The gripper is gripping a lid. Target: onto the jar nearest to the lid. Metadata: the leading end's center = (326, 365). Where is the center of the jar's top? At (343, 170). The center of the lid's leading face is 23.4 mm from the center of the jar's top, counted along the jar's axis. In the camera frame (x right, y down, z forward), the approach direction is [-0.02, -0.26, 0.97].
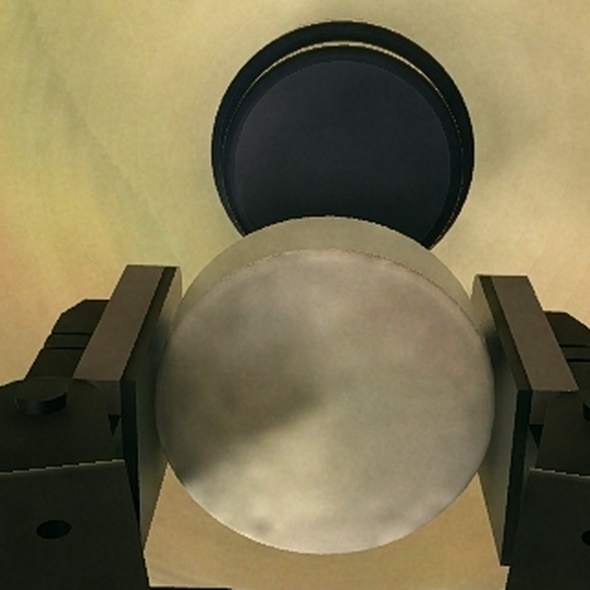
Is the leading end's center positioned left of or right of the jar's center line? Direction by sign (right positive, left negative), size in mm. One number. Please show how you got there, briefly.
Leading end at (326, 365), jar at (343, 170)
Gap along the axis ≈ 23.4 mm
Pushed straight on, it lands at (328, 312)
Its miss has a component of 15.4 px left
Scale that way ≈ 6.99 px/mm
Offset = 15.4 / 6.99 = 2.2 mm
Answer: -2.2
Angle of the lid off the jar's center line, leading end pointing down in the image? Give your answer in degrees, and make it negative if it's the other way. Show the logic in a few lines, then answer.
Leading end at (326, 365)
10 mm back along its center line: (326, 402)
If it were straight, that would be at (325, 393)
The difference has a component of 9.1 px down in the image
At about 7.97 px/mm, that's 9.1 / 7.97 = 1.1 mm
Its rear end leans asin(1.1 / 10) = 6° that way, so its leading end points up in the image
Answer: -6
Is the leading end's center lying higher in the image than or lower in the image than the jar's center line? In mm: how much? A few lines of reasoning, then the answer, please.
Leading end at (326, 365), jar at (343, 170)
Gap along the axis ≈ 23.4 mm
Pushed straight on, it lands at (328, 312)
Its miss has a component of 142.3 px down in the image
Scale that way ≈ 6.81 px/mm
Offset = 142.3 / 6.81 = 20.9 mm
Answer: Lower, 20.9 mm
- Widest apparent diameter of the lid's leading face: 318 px
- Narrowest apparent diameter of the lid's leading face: 286 px
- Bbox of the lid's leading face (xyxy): [167, 214, 484, 501]
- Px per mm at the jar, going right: 7.1
